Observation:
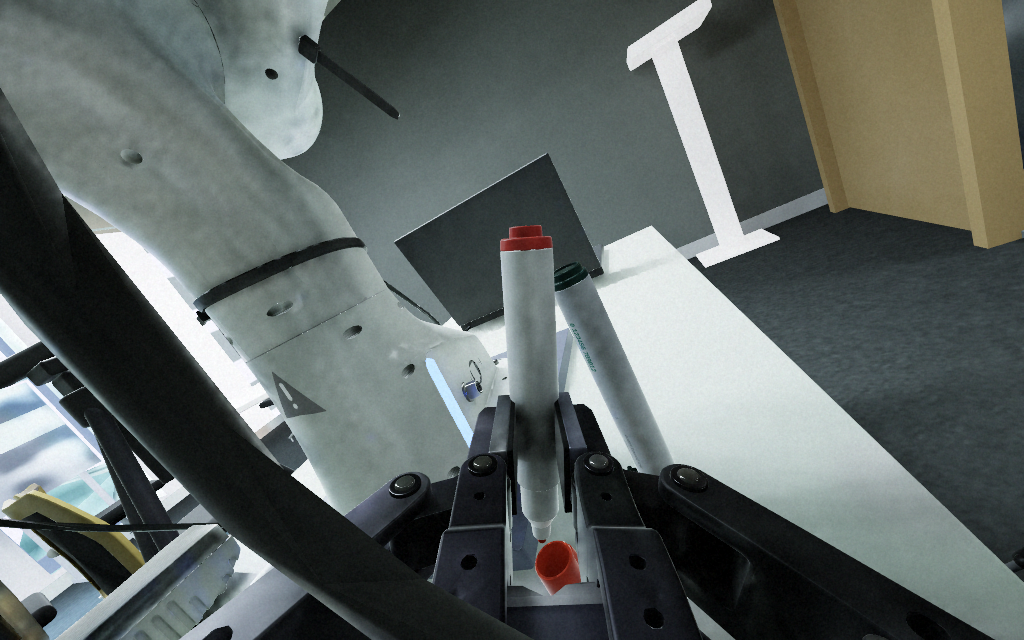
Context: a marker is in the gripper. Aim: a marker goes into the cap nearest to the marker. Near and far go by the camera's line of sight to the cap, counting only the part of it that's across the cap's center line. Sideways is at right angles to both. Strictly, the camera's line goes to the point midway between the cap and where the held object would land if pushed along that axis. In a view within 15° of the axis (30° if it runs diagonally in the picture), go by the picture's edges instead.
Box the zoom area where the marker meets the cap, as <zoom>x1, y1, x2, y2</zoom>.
<zoom>490, 510, 610, 630</zoom>
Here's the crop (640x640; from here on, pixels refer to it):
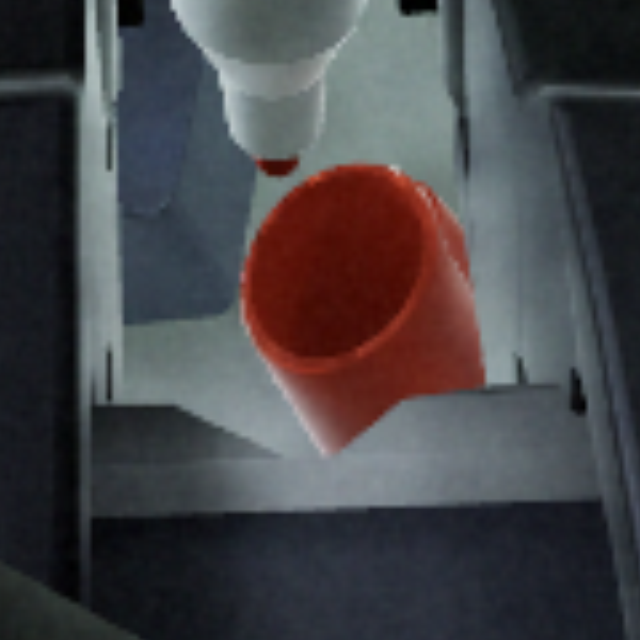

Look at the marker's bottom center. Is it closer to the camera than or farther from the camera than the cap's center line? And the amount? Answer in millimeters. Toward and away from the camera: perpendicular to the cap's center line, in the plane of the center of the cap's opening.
0 mm

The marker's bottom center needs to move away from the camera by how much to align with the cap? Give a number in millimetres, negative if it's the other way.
0

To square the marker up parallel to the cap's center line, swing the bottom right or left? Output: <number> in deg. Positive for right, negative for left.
23

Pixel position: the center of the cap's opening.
(337, 262)

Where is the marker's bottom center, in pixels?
(277, 168)

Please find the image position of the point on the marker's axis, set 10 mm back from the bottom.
(271, 56)

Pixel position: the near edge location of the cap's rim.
(381, 333)

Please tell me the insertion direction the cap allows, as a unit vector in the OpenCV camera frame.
[0.46, 0.85, 0.24]

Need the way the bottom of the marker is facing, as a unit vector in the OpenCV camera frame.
[0.06, 0.97, 0.22]

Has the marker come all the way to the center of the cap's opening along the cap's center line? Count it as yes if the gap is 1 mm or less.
no

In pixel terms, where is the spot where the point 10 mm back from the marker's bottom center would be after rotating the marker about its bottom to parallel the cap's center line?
(218, 74)

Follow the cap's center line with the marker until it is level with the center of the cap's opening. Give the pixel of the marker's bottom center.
(336, 261)
